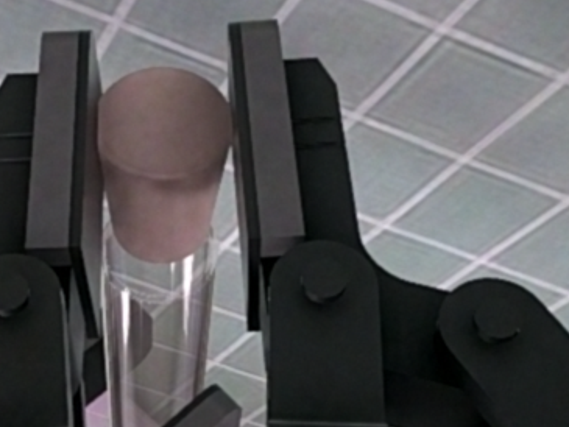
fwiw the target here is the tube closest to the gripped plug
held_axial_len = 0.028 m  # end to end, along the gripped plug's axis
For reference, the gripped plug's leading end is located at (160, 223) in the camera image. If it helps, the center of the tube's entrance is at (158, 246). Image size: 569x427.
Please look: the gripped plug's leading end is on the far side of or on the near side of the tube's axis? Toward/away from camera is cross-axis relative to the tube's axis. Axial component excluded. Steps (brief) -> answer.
Leading end at (160, 223), tube at (158, 246)
Gap along the axis ≈ 2.5 mm
Pushed straight in, it lands at (160, 231)
Its miss has a component of 15.2 px to the far side
Scale that way ≈ 5.46 px/mm
Offset = 15.2 / 5.46 = 2.8 mm
=> far side
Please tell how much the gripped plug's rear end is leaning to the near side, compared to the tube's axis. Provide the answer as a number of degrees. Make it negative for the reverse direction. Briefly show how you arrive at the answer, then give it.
If it were straight, the gripped plug would be seen about 31° from end-on
It's seen about 31° from end-on
Its rear end leans 31 - 31 = 0°
=> 0
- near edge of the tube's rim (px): (157, 294)
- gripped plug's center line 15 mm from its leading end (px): (161, 170)
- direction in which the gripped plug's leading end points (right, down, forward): [0.00, 0.53, 0.85]
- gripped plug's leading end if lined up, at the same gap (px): (158, 238)
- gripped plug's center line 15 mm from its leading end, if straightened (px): (161, 171)
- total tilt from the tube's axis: 1°
